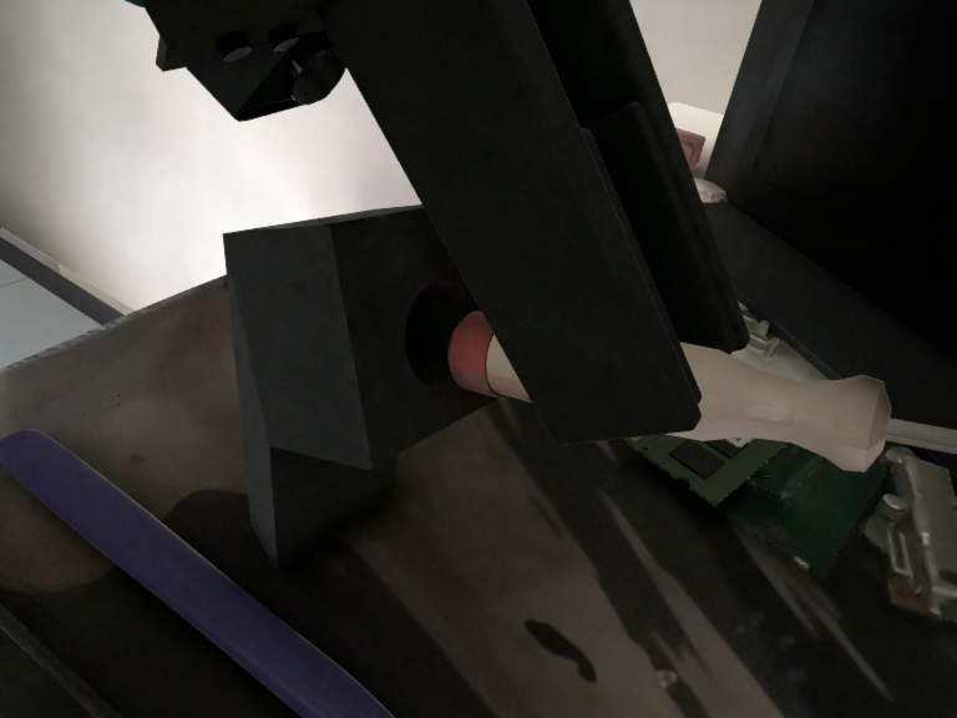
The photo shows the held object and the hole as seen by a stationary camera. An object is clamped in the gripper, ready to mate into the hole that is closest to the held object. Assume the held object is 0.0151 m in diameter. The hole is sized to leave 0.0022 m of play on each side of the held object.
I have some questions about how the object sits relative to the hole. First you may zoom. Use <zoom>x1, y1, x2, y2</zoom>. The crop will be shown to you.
<zoom>310, 60, 790, 540</zoom>
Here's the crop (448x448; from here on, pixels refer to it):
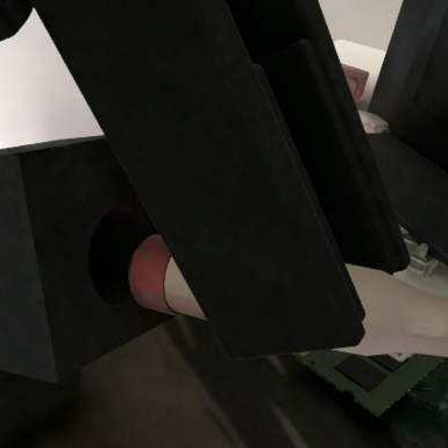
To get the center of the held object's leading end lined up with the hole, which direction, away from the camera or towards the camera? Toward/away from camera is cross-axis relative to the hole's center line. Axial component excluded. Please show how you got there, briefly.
Leading end at [146, 269], hole at [124, 257]
Gap along the axis ≈ 0.7 mm
Pushed straight in, it lands at [143, 269]
Its miss has a component of 20.4 px away from the camera
Scale that way ≈ 3.26 px/mm
Offset = 20.4 / 3.26 = 6.3 mm
=> Towards
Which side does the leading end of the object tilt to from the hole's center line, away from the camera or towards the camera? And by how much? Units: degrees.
4 degrees towards
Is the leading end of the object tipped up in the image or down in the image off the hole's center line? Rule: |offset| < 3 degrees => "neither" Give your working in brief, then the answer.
Leading end at [146, 269]
50 mm back along its center line: [403, 318]
If it were straight, that would be at [400, 288]
The difference has a component of 30.5 px down in the image
At about 6.44 px/mm, that's 30.5 / 6.44 = 4.7 mm
Its back end leans asin(4.7 / 50) = 5° that way, so its leading end points up in the image
=> Up
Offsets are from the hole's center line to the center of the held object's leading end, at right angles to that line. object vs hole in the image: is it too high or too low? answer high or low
low
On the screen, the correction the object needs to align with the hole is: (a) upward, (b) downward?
(a) upward
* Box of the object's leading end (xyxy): [124, 233, 166, 305]
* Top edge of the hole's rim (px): [127, 207]
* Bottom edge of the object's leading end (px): [141, 306]
